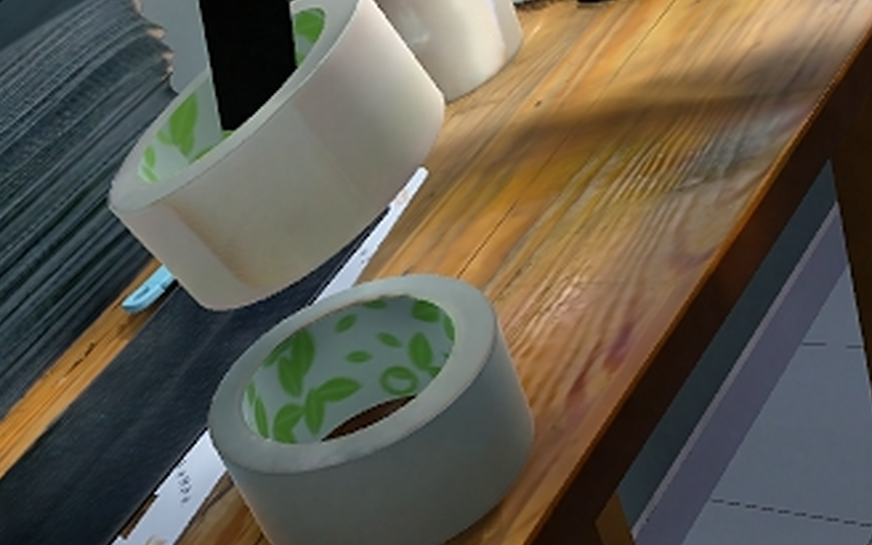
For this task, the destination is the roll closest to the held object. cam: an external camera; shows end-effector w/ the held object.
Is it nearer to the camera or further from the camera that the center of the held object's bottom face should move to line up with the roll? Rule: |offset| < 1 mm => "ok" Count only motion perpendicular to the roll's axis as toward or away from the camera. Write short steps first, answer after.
Leading end at (312, 197), roll at (345, 367)
Gap along the axis ≈ 48.6 mm
Pushed straight on, it lands at (364, 310)
Its miss has a component of 42.7 px further from the camera
Scale that way ≈ 1.44 px/mm
Offset = 42.7 / 1.44 = 29.7 mm
So: nearer
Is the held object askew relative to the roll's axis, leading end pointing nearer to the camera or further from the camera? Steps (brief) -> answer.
If it were straight, the held object would be seen about 66° from end-on
It's seen about 70° from end-on
Its rear end leans 70 - 66 = 4° further from the camera, so its leading end points nearer to the camera
So: nearer
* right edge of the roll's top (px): (489, 297)
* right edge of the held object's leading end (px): (439, 91)
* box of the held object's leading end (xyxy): [194, 86, 445, 310]
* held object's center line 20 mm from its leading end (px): (276, 153)
